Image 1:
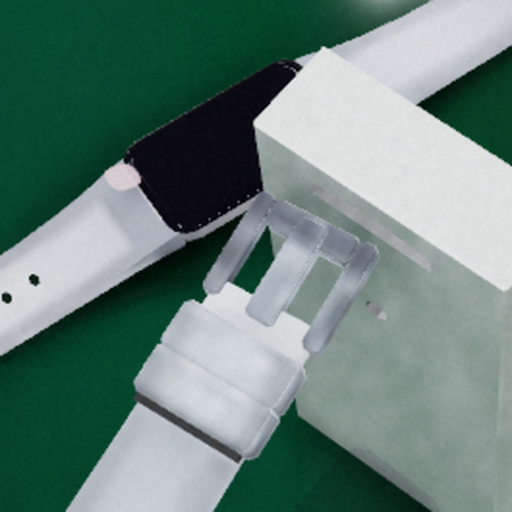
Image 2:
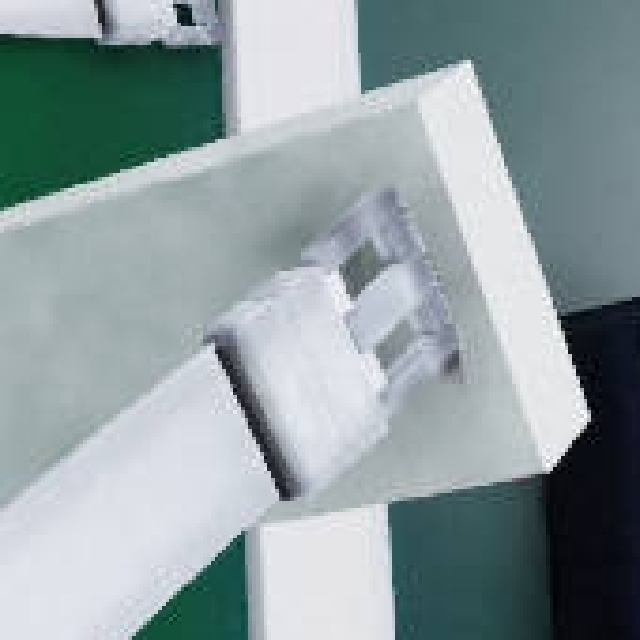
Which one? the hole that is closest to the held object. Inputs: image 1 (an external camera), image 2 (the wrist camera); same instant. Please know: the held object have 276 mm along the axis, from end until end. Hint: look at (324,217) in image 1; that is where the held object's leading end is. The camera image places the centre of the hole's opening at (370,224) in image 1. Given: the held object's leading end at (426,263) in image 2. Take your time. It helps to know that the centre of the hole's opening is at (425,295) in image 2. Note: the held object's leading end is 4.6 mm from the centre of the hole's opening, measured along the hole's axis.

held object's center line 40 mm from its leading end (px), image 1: (169,449)
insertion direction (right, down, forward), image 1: [0.62, -0.69, 0.38]
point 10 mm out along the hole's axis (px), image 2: (393,326)
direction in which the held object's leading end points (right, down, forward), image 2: [0.61, -0.52, 0.60]
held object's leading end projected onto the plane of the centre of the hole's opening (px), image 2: (440,249)
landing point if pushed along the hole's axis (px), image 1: (343,195)
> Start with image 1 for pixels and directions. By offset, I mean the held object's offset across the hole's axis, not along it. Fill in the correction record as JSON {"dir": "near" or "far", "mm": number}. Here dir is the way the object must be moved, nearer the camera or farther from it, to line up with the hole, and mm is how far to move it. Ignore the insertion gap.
{"dir": "far", "mm": 2}
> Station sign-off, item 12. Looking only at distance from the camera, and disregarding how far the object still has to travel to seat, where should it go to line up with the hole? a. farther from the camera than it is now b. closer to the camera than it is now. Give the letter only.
a
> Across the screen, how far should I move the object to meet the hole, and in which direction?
6 mm to the right
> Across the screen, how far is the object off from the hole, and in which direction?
6 mm to the left
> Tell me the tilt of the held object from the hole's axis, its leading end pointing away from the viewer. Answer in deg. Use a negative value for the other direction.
-9.7
